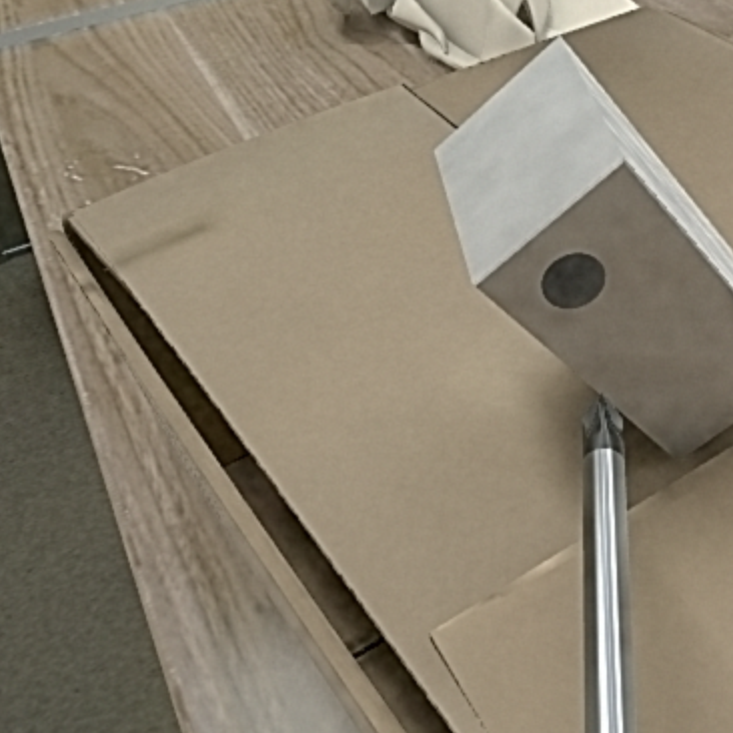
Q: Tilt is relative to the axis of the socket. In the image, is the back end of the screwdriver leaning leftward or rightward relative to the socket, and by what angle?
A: Leftward, 13°
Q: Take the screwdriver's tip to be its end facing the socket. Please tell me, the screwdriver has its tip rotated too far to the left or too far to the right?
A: Too far to the right.
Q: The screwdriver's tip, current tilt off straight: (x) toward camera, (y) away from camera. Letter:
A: y
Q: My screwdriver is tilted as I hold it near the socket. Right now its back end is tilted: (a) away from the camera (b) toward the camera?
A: b
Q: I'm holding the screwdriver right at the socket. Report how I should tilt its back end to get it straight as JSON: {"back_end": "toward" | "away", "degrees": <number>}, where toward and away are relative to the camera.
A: {"back_end": "away", "degrees": 4}
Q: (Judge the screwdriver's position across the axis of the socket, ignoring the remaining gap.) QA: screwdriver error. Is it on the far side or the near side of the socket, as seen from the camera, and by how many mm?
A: Far side, 6.8 mm
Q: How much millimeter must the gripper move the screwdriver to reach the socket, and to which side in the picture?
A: 2.5 mm to the right
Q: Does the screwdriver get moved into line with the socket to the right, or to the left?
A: right
